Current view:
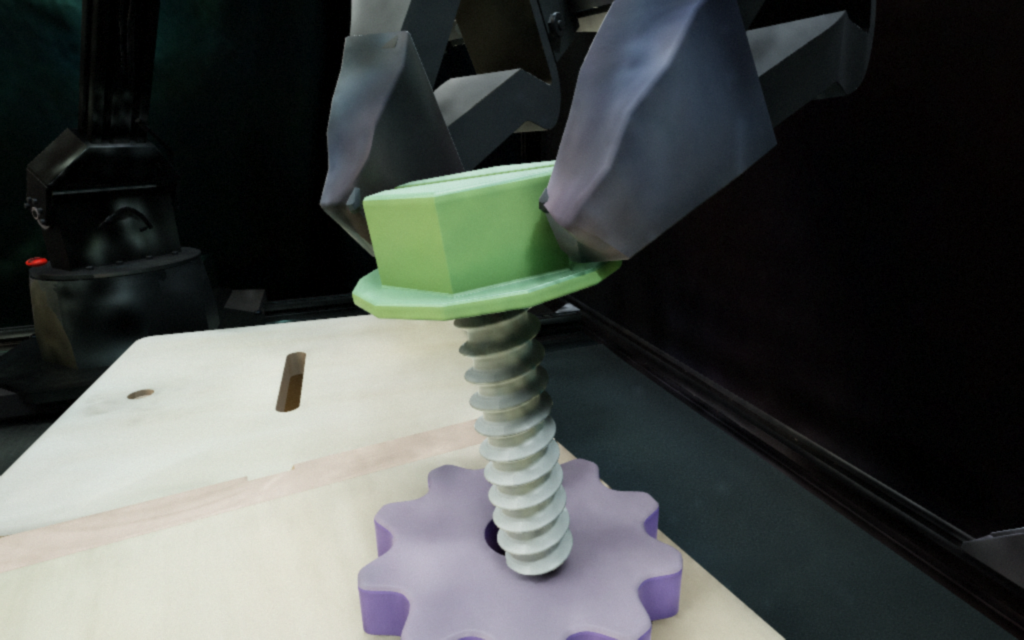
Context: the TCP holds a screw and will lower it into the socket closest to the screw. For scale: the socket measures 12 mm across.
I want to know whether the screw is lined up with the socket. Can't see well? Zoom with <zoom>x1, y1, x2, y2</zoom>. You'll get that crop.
<zoom>330, 240, 730, 640</zoom>
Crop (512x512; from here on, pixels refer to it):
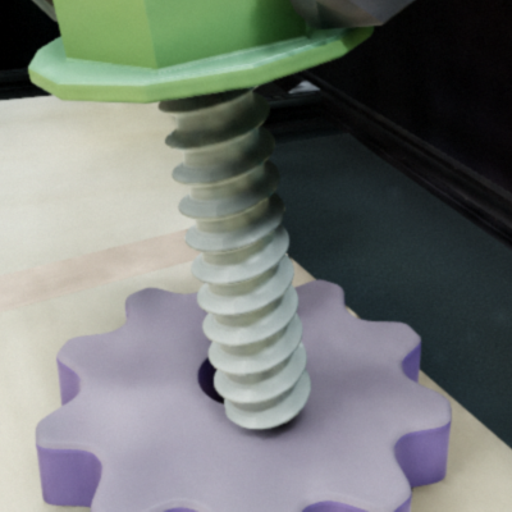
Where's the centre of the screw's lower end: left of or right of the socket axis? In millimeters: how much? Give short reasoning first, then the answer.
Leading end at (267, 401), socket at (243, 374)
Gap along the axis ≈ 1.3 mm
Pushed straight in, it lands at (267, 410)
Its miss has a component of 24.1 px right
Scale that way ≈ 7.81 px/mm
Offset = 24.1 / 7.81 = 3.1 mm
Final answer: Right, 3.1 mm
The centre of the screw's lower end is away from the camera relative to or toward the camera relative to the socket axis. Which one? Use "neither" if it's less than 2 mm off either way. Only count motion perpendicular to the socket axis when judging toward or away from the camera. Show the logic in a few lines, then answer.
Leading end at (267, 401), socket at (243, 374)
Gap along the axis ≈ 1.3 mm
Pushed straight in, it lands at (267, 410)
Its miss has a component of 36.2 px toward the camera
Scale that way ≈ 5.36 px/mm
Offset = 36.2 / 5.36 = 6.8 mm
Final answer: Toward
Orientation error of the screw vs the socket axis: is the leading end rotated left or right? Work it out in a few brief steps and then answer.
Leading end at (267, 401)
30 mm back along its center line: (229, 182)
If it were straight, that would be at (266, 177)
The difference has a component of 37.0 px left
At about 9.08 px/mm, that's 37.0 / 9.08 = 4.1 mm
Its top leans asin(4.1 / 30) = 8° that way, so its leading end points right
Final answer: Right
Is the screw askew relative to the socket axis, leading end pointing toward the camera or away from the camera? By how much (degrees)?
Away, 1°
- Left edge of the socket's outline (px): (197, 374)
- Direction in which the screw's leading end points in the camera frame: [0.16, 0.93, 0.32]
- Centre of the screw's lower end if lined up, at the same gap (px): (243, 365)
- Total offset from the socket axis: 7.4 mm
